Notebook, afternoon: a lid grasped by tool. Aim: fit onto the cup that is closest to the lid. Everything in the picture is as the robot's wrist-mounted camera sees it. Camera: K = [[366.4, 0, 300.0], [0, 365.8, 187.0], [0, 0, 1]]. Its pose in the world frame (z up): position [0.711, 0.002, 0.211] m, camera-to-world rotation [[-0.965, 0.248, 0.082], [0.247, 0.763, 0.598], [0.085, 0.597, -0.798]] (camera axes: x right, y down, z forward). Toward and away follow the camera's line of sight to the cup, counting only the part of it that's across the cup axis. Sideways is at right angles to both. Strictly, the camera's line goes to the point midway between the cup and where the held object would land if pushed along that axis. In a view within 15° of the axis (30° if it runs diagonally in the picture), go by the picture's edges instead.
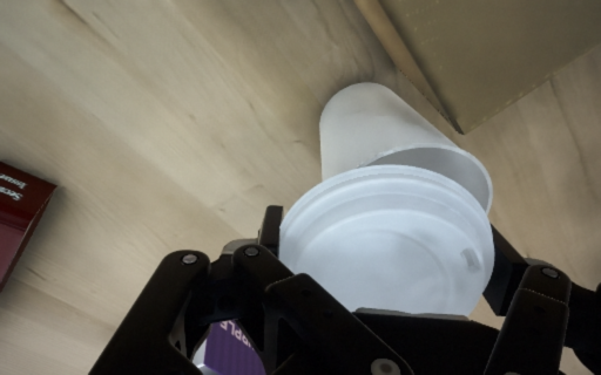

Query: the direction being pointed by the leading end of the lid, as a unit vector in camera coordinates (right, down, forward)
[0.05, -0.49, 0.87]

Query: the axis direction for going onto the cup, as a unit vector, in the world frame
[0.00, 0.00, -1.00]

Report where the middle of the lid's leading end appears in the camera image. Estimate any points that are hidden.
(380, 260)

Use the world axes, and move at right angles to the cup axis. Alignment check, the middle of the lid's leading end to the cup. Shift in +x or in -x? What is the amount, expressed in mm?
-x, 17.8 mm

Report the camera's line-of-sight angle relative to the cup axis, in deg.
46 degrees

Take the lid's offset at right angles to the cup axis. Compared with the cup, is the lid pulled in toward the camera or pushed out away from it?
Pulled in

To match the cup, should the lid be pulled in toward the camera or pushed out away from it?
Pushed out

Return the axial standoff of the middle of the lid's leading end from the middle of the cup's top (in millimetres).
24.4 mm

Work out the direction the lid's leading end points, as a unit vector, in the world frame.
[-0.10, 0.15, -0.98]

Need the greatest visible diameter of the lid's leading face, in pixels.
219 px

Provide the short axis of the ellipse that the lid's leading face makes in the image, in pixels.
166 px

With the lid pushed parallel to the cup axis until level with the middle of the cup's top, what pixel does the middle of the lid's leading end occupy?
(366, 218)

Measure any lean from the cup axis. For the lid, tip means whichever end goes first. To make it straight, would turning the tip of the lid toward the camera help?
Yes

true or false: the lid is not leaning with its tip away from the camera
false

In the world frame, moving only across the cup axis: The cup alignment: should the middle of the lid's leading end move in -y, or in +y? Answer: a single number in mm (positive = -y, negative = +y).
-5.5

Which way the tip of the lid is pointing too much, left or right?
It points too much to the right.

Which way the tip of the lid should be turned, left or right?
It should be turned to the left.

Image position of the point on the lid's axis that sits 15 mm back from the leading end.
(386, 288)

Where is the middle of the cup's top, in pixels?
(406, 217)

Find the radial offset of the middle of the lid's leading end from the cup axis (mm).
18.7 mm
